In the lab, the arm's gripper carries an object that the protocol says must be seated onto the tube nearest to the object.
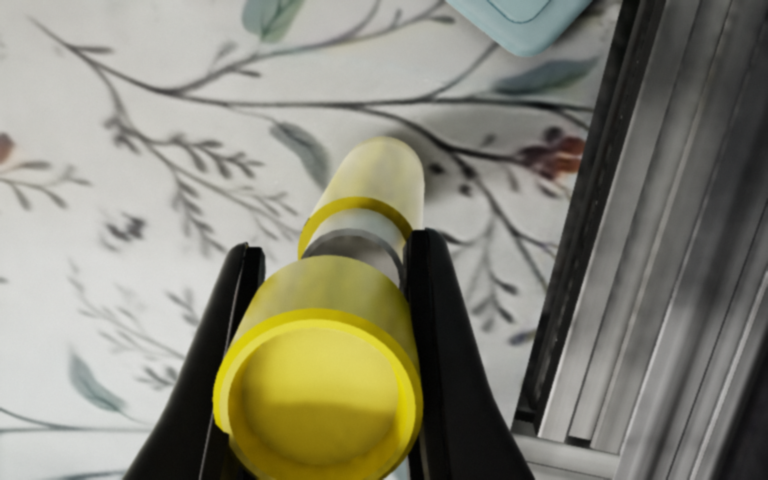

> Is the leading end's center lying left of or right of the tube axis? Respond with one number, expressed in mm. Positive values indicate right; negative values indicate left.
-0.5
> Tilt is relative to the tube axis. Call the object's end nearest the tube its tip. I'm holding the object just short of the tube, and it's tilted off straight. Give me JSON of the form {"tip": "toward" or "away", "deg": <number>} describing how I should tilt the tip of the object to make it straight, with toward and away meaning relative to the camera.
{"tip": "toward", "deg": 2}
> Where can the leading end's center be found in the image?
(329, 337)
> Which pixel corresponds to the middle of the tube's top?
(350, 282)
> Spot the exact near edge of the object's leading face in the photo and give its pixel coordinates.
(354, 259)
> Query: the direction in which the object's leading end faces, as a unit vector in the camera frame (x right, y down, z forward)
[0.00, -0.27, 0.96]
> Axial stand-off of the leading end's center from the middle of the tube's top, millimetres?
24.4 mm
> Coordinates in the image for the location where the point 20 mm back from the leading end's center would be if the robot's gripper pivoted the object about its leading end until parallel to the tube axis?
(308, 403)
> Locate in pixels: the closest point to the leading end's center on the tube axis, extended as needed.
(332, 338)
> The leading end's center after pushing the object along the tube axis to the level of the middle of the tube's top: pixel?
(347, 282)
